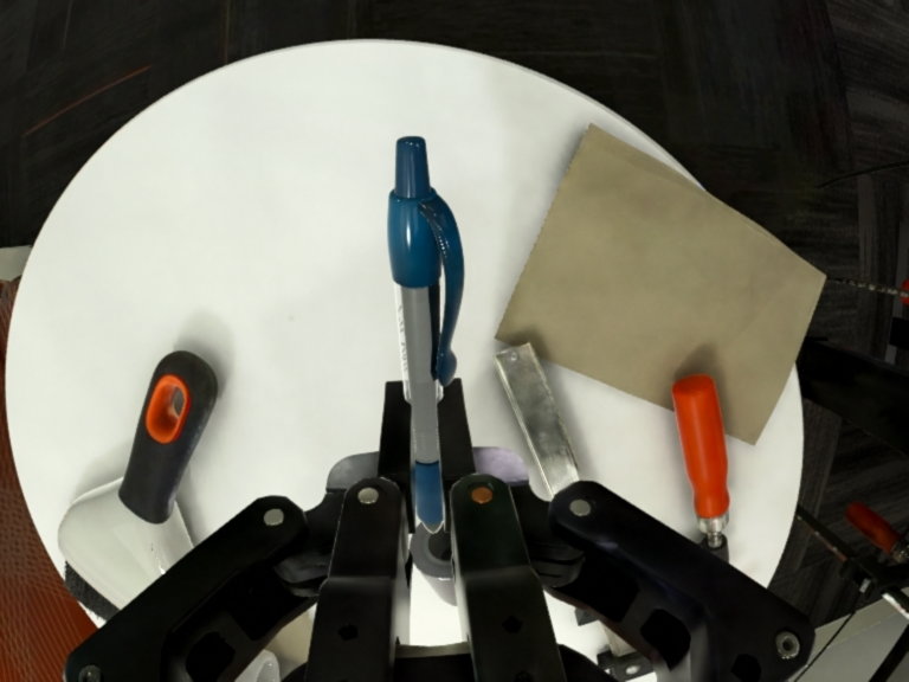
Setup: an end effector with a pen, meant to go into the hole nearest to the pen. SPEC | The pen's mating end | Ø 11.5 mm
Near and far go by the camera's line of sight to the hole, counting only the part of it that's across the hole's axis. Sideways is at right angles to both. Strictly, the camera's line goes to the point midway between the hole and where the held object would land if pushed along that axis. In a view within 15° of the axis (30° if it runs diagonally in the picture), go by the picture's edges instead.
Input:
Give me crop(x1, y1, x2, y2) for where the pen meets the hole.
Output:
crop(360, 450, 500, 590)
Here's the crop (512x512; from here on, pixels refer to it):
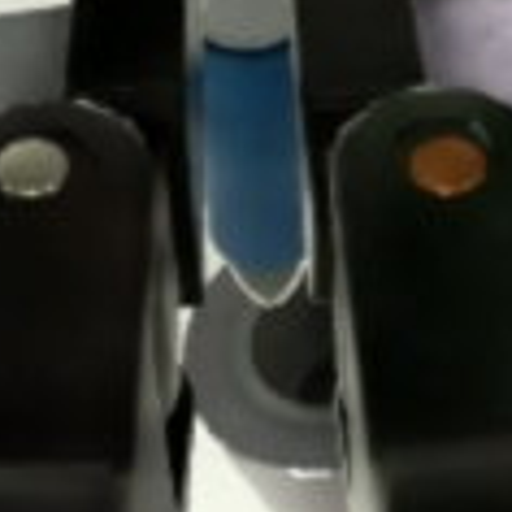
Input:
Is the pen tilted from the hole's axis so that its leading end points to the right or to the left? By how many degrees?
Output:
Left, 11 degrees
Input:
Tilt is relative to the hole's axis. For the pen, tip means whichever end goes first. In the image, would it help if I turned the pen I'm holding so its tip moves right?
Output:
Yes
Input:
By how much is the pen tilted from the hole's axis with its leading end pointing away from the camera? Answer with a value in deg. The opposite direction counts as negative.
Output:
10
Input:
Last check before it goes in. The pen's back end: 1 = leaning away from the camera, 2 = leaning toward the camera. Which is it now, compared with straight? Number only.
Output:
2
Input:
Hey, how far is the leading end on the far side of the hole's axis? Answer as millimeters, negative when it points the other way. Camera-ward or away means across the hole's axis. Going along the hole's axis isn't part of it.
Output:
3.7
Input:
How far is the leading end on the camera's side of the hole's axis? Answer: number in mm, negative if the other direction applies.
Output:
-3.7
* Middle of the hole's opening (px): [326, 336]
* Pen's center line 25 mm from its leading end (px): [262, 177]
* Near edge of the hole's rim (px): [361, 396]
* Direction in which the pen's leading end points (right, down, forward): [-0.01, 0.76, 0.66]
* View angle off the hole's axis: 31 degrees
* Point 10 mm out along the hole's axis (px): [303, 293]
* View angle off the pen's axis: 25 degrees
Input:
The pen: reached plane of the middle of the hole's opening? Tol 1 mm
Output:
No
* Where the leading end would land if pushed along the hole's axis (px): [289, 323]
